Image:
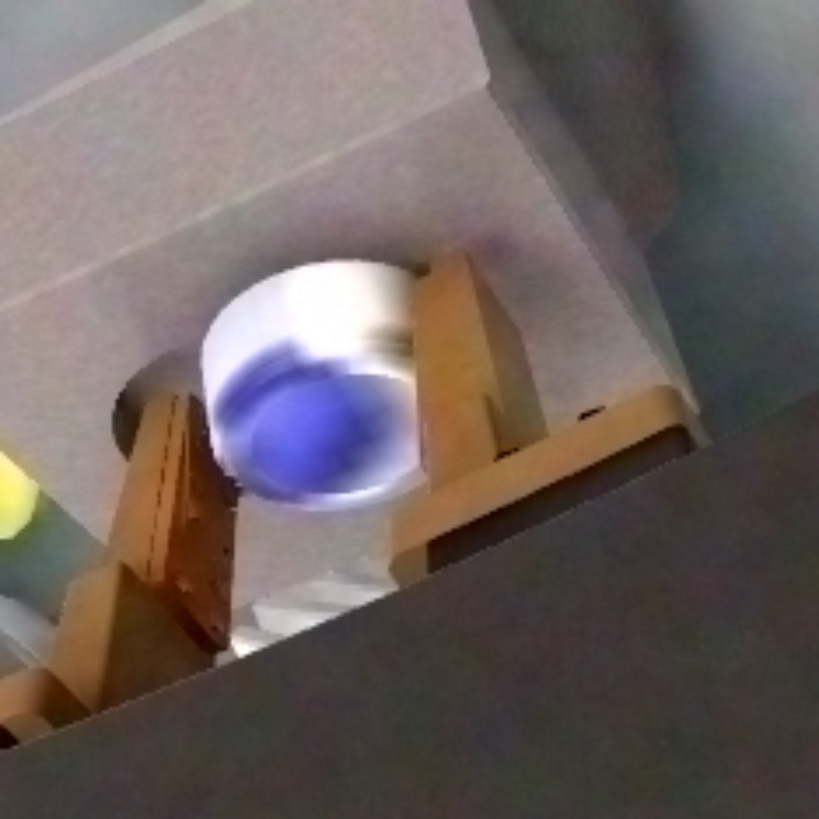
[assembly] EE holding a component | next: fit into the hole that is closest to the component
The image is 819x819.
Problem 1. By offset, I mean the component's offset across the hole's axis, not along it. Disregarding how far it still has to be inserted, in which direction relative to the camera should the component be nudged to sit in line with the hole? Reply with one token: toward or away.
away
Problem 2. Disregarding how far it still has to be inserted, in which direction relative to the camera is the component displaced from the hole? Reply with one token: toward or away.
toward
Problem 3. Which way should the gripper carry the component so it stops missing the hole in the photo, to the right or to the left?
It should carry it to the left.
